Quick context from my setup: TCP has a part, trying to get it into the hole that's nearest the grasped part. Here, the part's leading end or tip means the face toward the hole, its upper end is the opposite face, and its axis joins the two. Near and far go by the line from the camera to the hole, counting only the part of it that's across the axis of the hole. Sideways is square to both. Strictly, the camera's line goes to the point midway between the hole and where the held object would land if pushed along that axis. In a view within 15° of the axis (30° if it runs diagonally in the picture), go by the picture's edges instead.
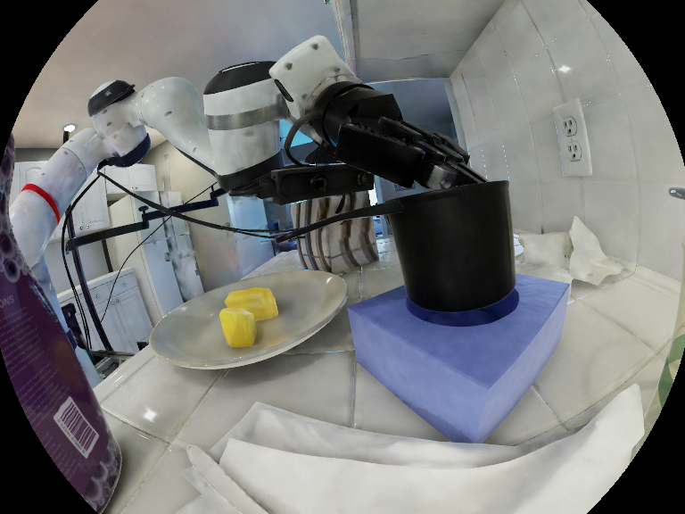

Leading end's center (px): (462, 291)
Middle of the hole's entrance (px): (463, 296)
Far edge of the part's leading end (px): (462, 276)
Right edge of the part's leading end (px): (513, 285)
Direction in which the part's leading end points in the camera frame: [0.21, 0.97, 0.12]
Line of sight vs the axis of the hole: 66 degrees
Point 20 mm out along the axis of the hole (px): (462, 265)
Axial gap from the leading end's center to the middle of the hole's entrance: 3 mm
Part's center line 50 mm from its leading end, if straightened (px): (457, 210)
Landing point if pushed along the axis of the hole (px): (462, 296)
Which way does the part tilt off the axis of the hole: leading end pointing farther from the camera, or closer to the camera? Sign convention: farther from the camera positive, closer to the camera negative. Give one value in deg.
-3
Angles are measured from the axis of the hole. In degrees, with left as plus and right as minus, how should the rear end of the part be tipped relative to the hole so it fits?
-4°
